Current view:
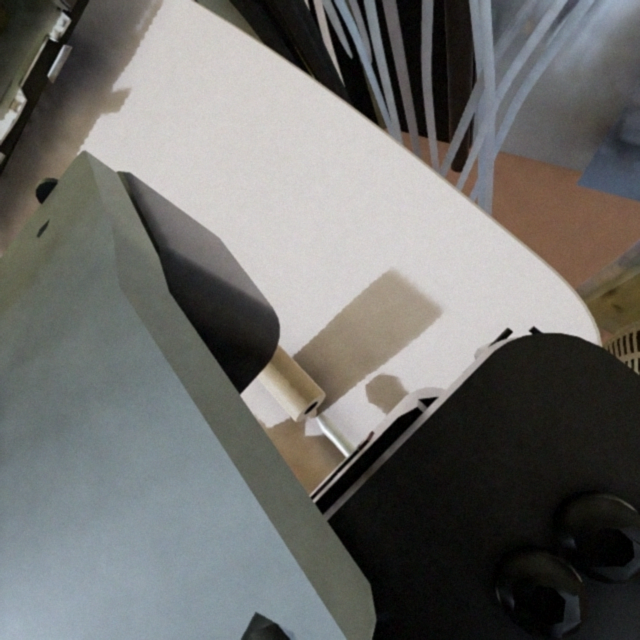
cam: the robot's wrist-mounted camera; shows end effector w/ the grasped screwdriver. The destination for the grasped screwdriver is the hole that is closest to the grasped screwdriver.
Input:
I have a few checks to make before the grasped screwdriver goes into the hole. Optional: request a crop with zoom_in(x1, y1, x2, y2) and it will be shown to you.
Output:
zoom_in(270, 400, 370, 500)
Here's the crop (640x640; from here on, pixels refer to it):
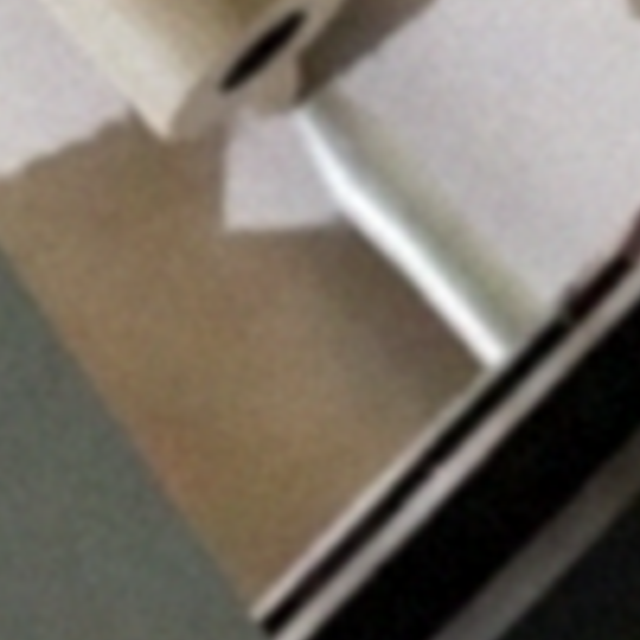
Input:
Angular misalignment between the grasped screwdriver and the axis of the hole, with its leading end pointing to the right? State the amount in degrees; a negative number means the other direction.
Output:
+1
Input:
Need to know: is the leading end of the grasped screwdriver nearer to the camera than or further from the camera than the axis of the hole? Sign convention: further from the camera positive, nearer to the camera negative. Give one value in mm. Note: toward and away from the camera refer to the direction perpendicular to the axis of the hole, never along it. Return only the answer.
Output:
+7.2
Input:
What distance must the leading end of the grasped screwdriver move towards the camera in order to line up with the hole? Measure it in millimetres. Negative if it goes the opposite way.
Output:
+7.2
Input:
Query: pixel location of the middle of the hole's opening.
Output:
(263, 51)
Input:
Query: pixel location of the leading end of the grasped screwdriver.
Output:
(311, 103)
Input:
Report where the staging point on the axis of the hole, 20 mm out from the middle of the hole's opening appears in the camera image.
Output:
(520, 336)
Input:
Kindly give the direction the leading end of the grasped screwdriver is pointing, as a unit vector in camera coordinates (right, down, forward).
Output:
[-0.66, -0.65, 0.36]
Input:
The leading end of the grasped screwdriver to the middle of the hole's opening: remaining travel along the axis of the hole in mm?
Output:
2.5 mm
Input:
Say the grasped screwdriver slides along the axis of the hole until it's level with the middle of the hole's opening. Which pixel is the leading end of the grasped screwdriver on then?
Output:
(282, 70)
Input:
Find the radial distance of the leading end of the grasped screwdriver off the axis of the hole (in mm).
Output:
7.2 mm
